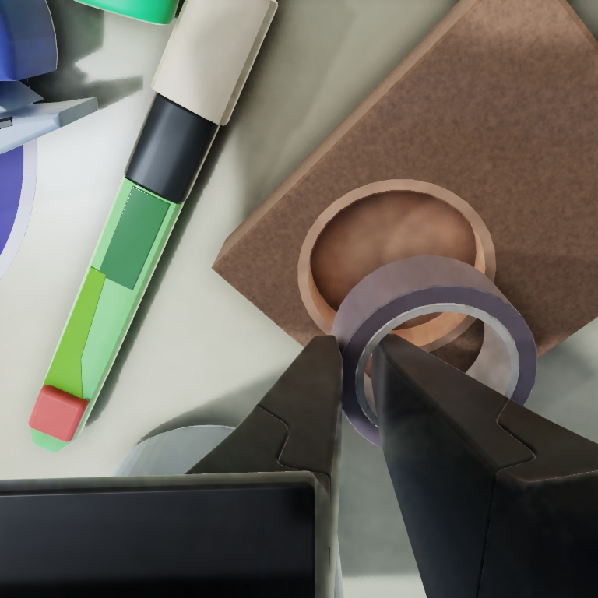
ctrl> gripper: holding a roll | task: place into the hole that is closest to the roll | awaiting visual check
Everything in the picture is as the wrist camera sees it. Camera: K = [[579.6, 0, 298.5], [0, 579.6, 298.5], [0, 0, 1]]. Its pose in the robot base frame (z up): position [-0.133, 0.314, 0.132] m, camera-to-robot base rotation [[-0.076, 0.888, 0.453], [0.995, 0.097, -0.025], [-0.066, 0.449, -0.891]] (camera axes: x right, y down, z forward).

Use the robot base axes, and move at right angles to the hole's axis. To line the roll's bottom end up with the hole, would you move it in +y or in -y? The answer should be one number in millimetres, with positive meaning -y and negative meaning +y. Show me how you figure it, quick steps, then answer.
Move right ≈ -2.1 mm, along [-0.34, 0.94, 0.00]
Move away from the camera ≈ -10.8 mm, along [0.94, 0.34, 0.00]
y: -2.1 × 0.94 + -10.8 × 0.34 = -5.6 mm
=> 5.6
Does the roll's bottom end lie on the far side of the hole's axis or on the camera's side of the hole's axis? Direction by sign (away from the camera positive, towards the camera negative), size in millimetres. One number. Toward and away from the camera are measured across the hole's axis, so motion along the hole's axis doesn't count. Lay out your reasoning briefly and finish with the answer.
Leading end at (419, 338), hole at (395, 275)
Gap along the axis ≈ 9.3 mm
Pushed straight in, it lands at (414, 317)
Its miss has a component of 44.5 px away from the camera
Scale that way ≈ 4.14 px/mm
Offset = 44.5 / 4.14 = 10.7 mm
=> 10.7
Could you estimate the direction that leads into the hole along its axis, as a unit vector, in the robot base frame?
[0.00, 0.00, -1.00]
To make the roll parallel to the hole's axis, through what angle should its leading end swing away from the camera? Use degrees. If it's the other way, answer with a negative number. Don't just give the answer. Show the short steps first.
Leading end at (419, 338)
10 mm back along its center line: (430, 363)
If it were straight, that would be at (425, 365)
The difference has a component of 0.8 px towards the camera
At about 4.44 px/mm, that's 0.8 / 4.44 = 0.2 mm
Its back end leans asin(0.2 / 10) = 1° that way, so its leading end points away from the camera
=> -1
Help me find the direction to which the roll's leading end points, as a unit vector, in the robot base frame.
[0.05, -0.09, -0.99]
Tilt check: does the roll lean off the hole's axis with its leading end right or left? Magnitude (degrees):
6 deg left
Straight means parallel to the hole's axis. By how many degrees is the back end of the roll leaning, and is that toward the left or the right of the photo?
6°, toward the right.
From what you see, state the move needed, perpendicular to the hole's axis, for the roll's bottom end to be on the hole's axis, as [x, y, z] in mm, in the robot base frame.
[-9.4, -5.6, 0.0]
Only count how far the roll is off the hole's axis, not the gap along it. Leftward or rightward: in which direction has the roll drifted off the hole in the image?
Rightward
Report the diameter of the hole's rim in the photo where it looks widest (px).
178
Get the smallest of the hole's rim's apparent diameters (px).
159
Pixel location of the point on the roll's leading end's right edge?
(508, 316)
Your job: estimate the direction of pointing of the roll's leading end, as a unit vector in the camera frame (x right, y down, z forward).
[-0.03, -0.41, 0.91]
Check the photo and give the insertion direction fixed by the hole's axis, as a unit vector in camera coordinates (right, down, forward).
[0.07, -0.45, 0.89]
